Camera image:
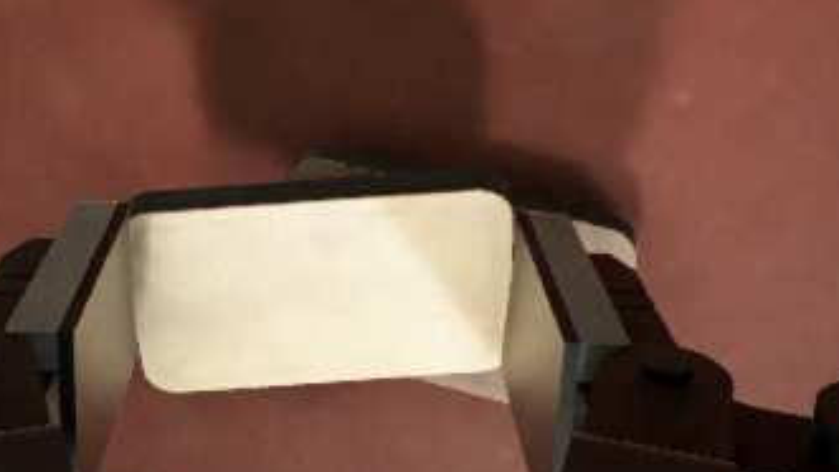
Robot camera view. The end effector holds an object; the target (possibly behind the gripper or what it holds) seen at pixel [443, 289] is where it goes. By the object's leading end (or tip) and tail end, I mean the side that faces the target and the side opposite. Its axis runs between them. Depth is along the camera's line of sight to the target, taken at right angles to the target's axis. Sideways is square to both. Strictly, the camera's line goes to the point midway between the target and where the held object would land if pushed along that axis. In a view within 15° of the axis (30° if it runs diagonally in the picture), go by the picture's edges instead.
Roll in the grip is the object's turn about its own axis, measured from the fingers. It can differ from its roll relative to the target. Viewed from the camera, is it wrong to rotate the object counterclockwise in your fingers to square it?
Yes
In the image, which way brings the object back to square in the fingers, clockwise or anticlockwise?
clockwise
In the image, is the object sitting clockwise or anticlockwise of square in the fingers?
anticlockwise
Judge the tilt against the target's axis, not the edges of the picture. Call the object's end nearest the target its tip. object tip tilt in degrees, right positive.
-20
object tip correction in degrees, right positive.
20
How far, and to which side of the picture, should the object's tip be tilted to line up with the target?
20° to the right
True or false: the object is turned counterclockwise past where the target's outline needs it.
True
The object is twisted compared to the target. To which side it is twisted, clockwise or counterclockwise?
Counterclockwise
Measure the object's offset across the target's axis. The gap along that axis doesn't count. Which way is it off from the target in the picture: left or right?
Left
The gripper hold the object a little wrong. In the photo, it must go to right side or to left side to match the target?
Right side
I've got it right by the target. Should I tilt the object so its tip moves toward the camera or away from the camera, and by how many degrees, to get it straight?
Tip away from the camera, 6°
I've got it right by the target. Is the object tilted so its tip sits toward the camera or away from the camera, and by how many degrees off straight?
Tip toward the camera, 6°
